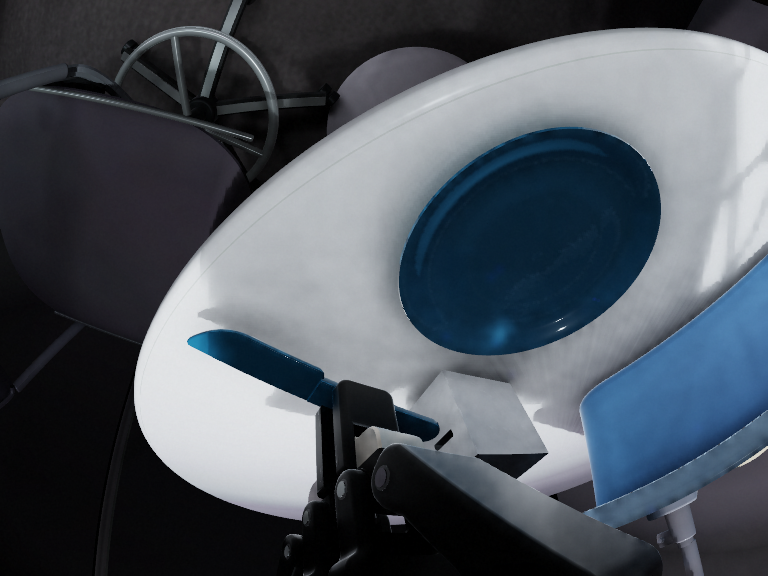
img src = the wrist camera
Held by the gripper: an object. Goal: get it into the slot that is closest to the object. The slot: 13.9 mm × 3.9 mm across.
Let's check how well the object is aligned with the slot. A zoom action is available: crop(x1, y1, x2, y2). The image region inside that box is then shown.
crop(390, 380, 510, 500)
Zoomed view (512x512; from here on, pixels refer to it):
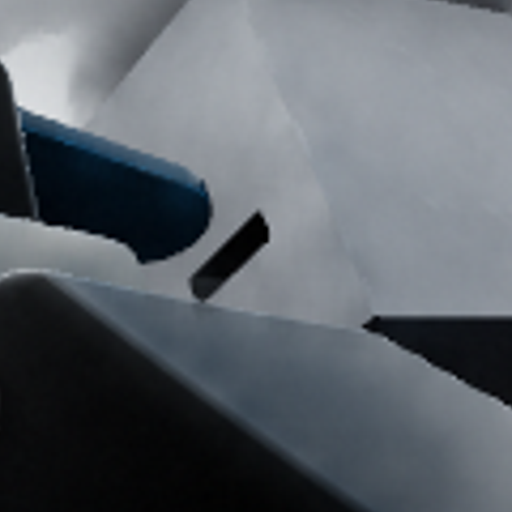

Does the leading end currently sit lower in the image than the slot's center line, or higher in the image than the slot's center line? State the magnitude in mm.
2.6 mm higher

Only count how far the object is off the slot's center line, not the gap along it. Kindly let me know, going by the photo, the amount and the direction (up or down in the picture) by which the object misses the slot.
Up, 2.6 mm

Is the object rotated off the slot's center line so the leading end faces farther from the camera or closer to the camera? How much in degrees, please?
3° closer

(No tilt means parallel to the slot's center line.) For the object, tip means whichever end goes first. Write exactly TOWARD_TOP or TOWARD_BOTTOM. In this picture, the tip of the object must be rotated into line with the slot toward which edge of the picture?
TOWARD_TOP

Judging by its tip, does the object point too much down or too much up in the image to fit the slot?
down

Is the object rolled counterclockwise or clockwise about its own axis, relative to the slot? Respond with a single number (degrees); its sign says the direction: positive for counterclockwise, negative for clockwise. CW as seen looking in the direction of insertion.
2

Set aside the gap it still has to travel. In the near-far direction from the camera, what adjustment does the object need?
Move it farther from the camera.

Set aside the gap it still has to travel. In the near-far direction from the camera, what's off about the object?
It's too near the camera.

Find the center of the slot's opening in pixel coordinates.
(228, 259)

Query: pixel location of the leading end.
(197, 231)

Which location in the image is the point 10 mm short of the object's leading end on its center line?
(114, 204)

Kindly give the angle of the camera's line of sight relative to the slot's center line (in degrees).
51

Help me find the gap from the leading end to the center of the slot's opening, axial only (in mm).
9.8

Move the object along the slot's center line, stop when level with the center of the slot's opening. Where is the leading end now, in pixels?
(273, 237)

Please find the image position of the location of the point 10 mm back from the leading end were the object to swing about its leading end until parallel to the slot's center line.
(113, 224)
